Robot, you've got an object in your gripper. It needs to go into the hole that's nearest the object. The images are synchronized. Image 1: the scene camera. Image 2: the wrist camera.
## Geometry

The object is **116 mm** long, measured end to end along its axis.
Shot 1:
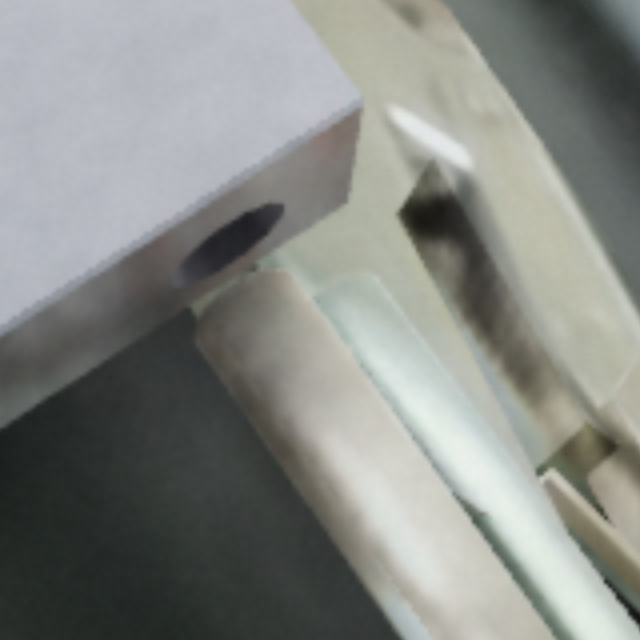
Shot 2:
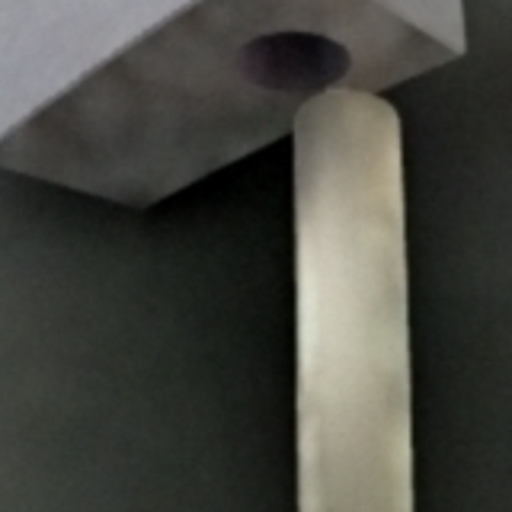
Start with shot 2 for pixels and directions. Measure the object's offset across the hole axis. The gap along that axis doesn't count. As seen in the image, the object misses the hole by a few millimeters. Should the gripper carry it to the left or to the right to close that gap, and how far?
To the left, 5 mm
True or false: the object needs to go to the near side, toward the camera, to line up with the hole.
True
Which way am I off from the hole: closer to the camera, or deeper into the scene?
Deeper into the scene.
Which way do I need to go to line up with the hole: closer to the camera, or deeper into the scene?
Closer to the camera.
